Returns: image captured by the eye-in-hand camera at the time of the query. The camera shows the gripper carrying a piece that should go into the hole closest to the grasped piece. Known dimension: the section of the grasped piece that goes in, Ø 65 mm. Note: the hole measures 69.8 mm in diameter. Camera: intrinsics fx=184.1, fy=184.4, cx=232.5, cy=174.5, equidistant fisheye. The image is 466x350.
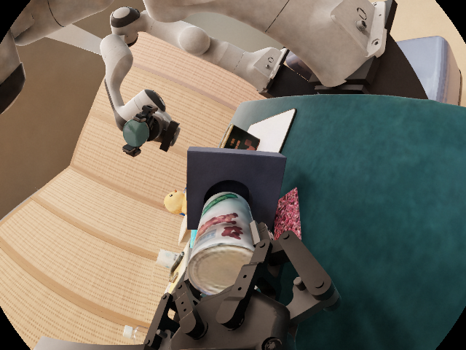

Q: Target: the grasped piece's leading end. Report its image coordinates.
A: (226, 214)
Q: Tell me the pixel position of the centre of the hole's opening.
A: (228, 203)
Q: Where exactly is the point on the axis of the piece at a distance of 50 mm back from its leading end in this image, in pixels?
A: (226, 234)
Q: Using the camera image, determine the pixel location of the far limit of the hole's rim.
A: (232, 223)
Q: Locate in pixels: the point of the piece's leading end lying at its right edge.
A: (250, 209)
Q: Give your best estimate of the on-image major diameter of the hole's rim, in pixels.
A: 50 px
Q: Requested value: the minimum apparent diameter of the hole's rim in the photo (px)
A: 43 px
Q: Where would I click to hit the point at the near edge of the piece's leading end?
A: (221, 192)
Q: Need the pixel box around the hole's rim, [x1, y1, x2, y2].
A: [203, 180, 252, 224]
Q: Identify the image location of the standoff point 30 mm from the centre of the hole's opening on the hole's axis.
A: (231, 214)
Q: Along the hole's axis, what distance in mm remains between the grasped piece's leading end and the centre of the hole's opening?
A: Unclear at this size: probably 0 to 18 mm. A closer look would settle it.
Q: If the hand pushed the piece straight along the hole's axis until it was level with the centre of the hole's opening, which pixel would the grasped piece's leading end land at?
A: (225, 209)
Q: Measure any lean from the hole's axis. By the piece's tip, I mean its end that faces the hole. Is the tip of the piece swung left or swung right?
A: It's swung right.
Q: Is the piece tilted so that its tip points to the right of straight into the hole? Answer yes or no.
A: yes
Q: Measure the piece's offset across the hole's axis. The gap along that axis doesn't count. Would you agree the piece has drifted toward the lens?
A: No
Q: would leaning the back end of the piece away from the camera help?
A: yes
